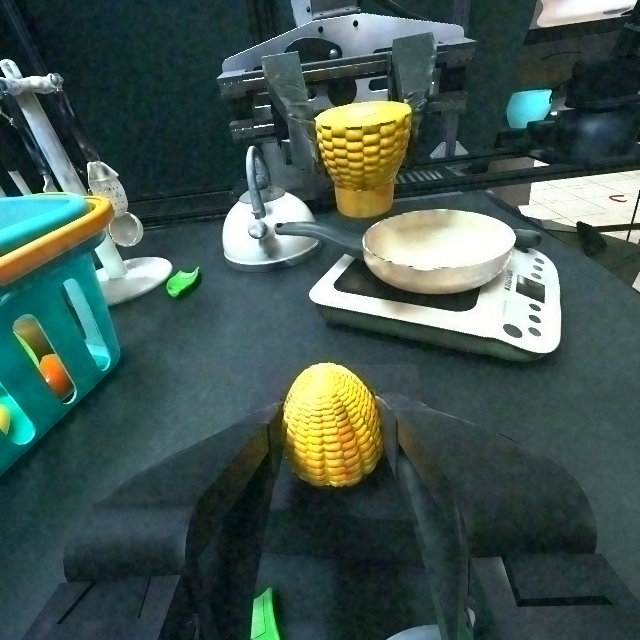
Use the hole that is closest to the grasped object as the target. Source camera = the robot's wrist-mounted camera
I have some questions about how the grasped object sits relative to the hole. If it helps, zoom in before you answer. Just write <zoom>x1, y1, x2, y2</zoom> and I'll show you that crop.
<zoom>180, 280, 510, 610</zoom>
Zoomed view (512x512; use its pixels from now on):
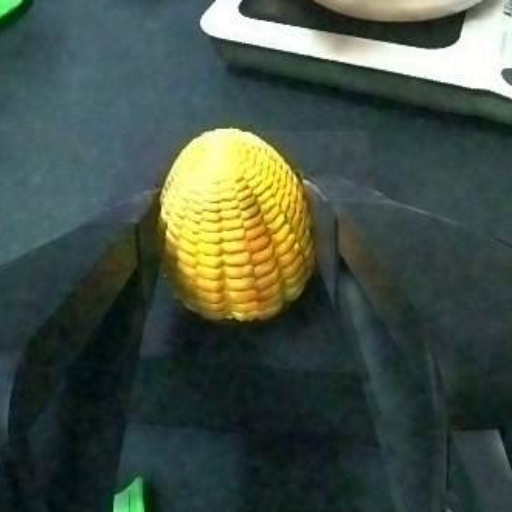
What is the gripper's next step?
Move the grasped object 8.9 mm away from the camera. Then guide it straight in.
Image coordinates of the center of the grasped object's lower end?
[237, 247]
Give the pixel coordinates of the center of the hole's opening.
[238, 252]
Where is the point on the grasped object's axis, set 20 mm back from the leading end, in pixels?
[229, 198]
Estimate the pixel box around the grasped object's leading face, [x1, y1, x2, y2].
[162, 185, 315, 323]
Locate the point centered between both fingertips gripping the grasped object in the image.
[229, 185]
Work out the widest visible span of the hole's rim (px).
147
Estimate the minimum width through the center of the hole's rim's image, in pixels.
131
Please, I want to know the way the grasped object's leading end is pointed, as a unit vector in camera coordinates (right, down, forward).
[0.12, 0.79, 0.61]
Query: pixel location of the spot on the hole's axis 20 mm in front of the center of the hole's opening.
[231, 208]
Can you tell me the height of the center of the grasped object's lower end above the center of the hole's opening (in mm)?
15.8
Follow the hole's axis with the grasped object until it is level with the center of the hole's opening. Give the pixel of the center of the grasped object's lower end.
[243, 281]
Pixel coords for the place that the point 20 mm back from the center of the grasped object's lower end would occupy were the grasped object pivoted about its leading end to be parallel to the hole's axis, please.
[229, 196]
